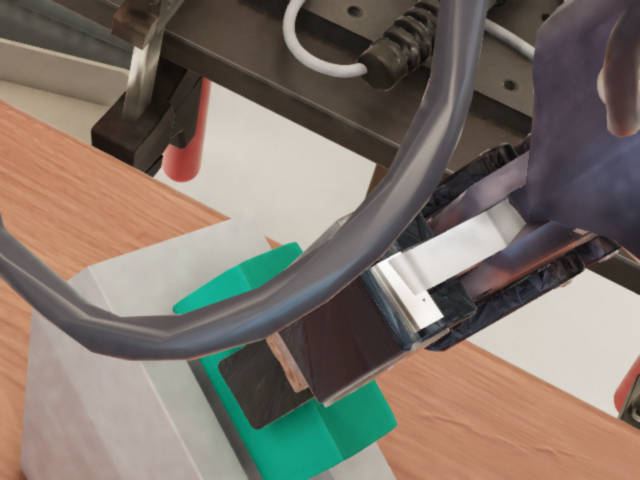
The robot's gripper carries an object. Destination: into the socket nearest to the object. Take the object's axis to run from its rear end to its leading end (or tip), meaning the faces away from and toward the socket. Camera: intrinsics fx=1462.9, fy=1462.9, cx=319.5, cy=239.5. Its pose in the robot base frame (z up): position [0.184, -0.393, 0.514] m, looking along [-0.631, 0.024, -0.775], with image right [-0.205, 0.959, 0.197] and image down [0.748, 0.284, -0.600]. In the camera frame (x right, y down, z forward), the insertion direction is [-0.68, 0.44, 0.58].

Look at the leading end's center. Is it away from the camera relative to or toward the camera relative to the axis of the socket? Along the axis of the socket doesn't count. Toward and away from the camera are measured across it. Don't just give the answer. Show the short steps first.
Leading end at [250, 385], socket at [252, 405]
Gap along the axis ≈ 0.9 mm
Pushed straight in, it lands at [248, 386]
Its miss has a component of 5.5 px away from the camera
Scale that way ≈ 2.34 px/mm
Offset = 5.5 / 2.34 = 2.4 mm
So: Away

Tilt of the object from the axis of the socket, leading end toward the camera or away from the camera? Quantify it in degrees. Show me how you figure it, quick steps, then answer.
If it were straight, the object would be seen about 49° from end-on
It's seen about 48° from end-on
Its rear end leans 49 - 48 = 1° toward the camera, so its leading end points away from the camera
So: Away, 1 deg

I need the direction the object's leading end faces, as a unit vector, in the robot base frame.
[0.08, -0.51, -0.86]

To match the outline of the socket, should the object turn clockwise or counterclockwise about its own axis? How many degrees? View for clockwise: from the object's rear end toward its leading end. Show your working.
Across its leading end, its midline runs from [200, 293] to [301, 478]
Matched to the socket, that would run from [201, 292] to [300, 479]
So it's rolled about 1° counterclockwise
So: Clockwise, 1 deg

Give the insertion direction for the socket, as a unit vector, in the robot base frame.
[0.10, -0.52, -0.85]

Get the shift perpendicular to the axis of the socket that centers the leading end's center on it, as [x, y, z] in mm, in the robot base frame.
[5.0, 2.6, -1.0]

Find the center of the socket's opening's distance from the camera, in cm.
41.5 cm

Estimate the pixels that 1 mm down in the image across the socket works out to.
3.6

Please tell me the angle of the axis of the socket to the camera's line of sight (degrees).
49 deg

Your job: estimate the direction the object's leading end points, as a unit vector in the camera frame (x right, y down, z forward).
[-0.67, 0.43, 0.60]

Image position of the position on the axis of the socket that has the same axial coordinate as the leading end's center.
[255, 404]
